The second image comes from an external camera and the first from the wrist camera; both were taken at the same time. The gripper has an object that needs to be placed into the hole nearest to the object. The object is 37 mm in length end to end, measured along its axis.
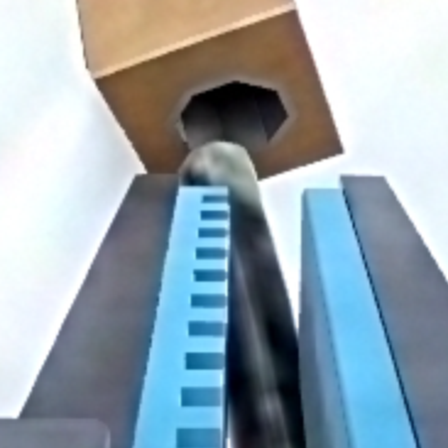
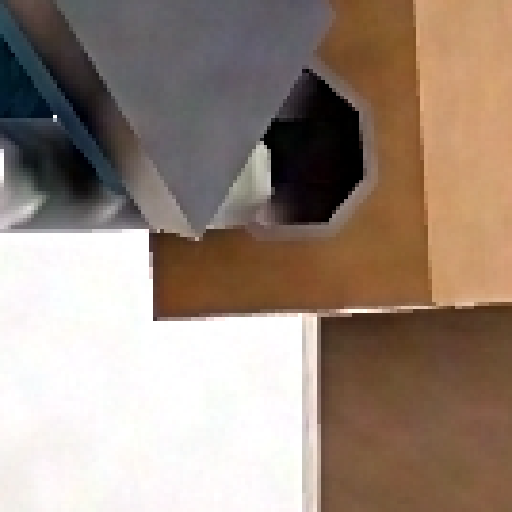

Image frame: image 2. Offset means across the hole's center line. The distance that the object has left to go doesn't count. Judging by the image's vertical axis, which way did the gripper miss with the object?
Down
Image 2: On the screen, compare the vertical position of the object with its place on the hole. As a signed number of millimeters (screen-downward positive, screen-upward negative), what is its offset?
+1.7 mm
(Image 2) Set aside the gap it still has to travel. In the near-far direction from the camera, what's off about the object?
It's too far from the camera.
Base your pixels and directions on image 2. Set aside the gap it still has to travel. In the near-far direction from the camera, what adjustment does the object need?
Move it nearer the camera.
